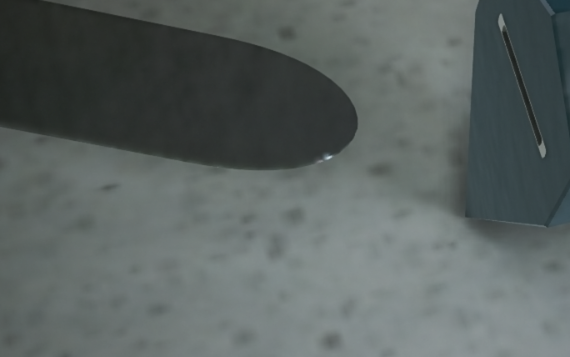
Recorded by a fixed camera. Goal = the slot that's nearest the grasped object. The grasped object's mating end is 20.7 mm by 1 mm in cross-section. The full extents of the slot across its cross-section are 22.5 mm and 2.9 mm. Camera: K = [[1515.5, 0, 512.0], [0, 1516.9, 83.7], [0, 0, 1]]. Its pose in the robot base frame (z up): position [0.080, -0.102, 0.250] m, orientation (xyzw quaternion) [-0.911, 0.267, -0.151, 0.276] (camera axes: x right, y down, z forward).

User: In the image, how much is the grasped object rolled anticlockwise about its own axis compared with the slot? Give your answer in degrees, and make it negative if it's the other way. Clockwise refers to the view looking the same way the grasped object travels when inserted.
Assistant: 3

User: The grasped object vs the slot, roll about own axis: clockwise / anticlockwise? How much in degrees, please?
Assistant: 3 degrees anticlockwise

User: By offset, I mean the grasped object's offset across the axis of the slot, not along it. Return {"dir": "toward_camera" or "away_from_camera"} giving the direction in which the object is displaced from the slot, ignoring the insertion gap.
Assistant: {"dir": "toward_camera"}

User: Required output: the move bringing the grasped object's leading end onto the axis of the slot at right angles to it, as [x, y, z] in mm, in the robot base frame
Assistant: [0.9, 3.0, -1.4]

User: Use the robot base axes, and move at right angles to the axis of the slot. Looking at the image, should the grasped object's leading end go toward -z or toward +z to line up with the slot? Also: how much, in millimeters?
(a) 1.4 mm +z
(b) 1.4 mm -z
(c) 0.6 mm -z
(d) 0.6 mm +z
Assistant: b

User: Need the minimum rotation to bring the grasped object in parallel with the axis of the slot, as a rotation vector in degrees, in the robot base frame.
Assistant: [-2, -6, 23]

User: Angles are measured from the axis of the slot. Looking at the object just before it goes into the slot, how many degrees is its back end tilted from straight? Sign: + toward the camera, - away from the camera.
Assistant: -8°

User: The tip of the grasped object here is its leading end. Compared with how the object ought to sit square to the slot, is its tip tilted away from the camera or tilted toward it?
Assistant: Toward it

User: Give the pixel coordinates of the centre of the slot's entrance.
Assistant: [521, 84]

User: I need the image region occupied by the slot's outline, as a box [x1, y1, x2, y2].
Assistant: [501, 23, 542, 147]

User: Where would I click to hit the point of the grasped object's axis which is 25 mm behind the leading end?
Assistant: [203, 97]

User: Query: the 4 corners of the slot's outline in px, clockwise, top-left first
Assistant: [504, 23], [542, 140], [539, 147], [501, 31]

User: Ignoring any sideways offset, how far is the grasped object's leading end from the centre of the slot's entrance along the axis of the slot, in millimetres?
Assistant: 29.6 mm
